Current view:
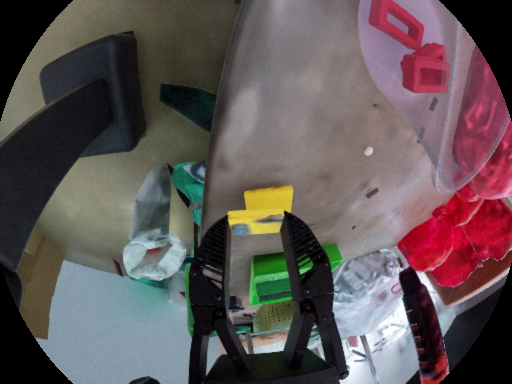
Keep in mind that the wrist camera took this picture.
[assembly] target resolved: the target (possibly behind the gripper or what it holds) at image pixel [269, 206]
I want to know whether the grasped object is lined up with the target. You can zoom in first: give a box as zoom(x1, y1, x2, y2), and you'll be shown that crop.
zoom(180, 130, 330, 280)
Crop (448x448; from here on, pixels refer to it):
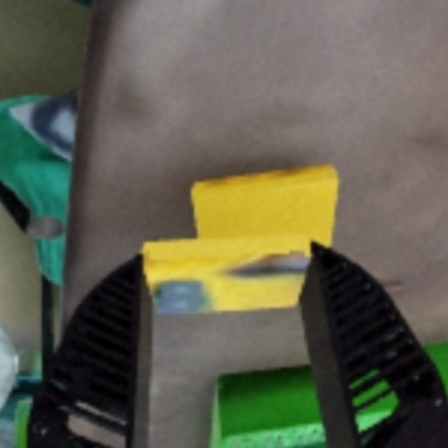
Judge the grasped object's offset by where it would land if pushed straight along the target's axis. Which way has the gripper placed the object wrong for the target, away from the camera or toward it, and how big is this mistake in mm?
Toward the camera, 5.5 mm.
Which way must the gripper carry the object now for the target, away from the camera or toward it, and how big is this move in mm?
Away from the camera, 5.5 mm.
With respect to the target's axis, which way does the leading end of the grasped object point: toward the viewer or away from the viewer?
Toward
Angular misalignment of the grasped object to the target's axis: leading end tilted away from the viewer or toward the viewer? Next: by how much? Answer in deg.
9.2° toward
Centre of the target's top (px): x=268, y=228
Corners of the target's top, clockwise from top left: x=192, y=200, x=340, y=179, x=330, y=251, x=203, y=270
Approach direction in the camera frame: [-0.14, -0.70, 0.70]
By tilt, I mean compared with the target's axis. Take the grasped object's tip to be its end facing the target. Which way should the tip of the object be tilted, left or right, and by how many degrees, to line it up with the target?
Left, 5.6 degrees
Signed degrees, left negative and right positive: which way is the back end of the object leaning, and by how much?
-5.6°
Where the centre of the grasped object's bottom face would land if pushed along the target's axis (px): x=218, y=225
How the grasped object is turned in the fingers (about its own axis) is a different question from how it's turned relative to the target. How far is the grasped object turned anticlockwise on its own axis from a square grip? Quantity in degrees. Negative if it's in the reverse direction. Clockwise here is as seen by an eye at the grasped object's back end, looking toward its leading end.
-0.2
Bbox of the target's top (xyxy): [192, 179, 340, 270]
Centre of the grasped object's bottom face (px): x=225, y=265
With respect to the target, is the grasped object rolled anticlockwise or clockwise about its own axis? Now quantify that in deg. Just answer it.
2.4° clockwise
